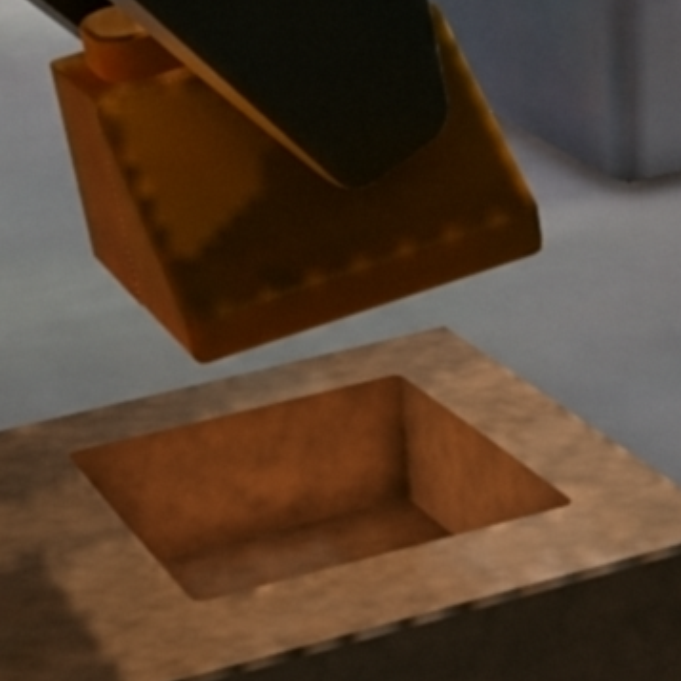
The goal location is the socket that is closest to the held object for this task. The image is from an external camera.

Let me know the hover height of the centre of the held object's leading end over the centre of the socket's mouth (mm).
21.4 mm

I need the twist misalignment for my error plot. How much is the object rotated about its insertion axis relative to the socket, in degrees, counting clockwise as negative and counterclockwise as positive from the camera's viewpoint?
-2°

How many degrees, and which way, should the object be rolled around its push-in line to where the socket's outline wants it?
2° counterclockwise.

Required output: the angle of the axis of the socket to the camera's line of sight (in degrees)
65°

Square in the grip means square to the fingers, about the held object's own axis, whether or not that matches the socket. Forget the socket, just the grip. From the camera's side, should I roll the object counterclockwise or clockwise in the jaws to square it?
counterclockwise

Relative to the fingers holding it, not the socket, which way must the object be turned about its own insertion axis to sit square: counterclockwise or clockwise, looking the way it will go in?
Counterclockwise

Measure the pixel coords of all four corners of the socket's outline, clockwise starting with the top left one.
x=64, y=453, x=401, y=372, x=576, y=503, x=194, y=603

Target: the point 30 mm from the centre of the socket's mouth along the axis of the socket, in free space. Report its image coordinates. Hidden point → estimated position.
x=281, y=167

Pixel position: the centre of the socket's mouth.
x=307, y=477

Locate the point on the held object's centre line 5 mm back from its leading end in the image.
x=297, y=202

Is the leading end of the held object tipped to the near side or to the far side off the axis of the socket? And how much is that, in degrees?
Far side, 3°

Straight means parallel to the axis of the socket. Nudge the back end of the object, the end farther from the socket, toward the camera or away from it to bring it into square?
Away from it

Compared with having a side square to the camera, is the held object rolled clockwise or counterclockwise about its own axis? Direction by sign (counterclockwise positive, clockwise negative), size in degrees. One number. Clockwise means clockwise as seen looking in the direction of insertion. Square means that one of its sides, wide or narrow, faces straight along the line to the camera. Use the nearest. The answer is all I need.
17

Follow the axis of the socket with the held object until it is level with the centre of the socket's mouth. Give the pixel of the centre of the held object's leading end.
x=324, y=471

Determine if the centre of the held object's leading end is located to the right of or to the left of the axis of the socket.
Right

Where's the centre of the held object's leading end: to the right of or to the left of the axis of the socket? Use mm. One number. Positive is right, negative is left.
1.6

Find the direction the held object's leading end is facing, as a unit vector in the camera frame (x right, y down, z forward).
[0.20, 0.87, 0.45]

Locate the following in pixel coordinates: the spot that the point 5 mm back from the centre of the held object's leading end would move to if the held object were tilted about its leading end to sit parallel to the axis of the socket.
x=302, y=201

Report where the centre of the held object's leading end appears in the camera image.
x=307, y=254

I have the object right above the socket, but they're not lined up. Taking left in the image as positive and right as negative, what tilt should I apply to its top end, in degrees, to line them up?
-6°

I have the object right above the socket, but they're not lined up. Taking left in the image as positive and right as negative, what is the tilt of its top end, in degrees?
6°

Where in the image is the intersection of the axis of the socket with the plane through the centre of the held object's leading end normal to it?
x=289, y=259
